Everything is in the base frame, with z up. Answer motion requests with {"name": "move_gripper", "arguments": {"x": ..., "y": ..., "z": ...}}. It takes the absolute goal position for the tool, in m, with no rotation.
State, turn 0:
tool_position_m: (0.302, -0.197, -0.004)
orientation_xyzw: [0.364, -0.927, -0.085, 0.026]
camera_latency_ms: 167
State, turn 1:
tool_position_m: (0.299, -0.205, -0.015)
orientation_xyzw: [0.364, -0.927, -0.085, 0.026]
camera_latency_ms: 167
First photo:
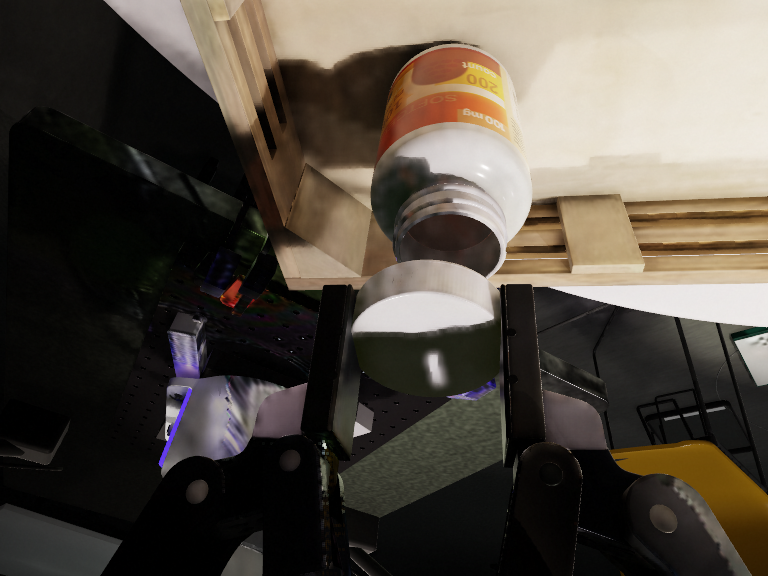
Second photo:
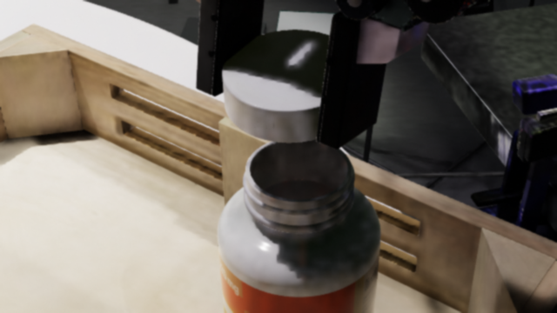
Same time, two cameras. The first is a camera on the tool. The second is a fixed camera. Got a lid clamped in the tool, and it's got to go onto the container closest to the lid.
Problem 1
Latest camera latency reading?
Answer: 167 ms
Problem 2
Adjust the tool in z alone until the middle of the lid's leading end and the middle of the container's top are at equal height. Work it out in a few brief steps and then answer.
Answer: Now at (0.299, -0.205, -0.015)
Move by (0.000, 0.000, -0.034)
x: 0.299 + 0.000 = 0.299
y: -0.205 + 0.000 = -0.205
z: -0.015 - 0.034 = -0.049
Answer: {"name": "move_gripper", "arguments": {"x": 0.299, "y": -0.205, "z": -0.049}}
